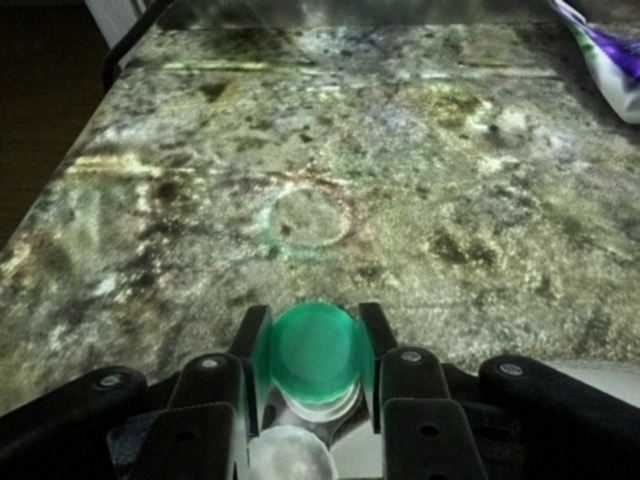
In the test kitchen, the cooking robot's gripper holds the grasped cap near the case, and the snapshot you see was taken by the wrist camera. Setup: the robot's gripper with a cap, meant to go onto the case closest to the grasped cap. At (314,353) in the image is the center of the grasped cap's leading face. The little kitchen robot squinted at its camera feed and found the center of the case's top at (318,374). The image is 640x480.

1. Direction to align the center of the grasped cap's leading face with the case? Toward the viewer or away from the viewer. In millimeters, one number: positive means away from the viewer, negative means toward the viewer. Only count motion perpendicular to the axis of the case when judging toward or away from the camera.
-6
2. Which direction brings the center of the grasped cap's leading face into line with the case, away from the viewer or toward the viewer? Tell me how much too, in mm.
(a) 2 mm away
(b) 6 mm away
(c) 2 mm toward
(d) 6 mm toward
d
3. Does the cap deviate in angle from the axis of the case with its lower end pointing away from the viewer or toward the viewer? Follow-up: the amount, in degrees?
away, 5°
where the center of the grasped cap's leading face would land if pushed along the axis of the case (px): (315,357)
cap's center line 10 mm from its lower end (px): (314,344)
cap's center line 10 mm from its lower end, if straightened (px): (311,342)
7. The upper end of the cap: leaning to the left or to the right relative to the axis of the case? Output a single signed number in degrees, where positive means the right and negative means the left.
+4
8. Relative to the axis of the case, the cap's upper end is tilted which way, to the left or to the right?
right
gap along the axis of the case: 4 mm
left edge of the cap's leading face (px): (267,366)
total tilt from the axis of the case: 7°
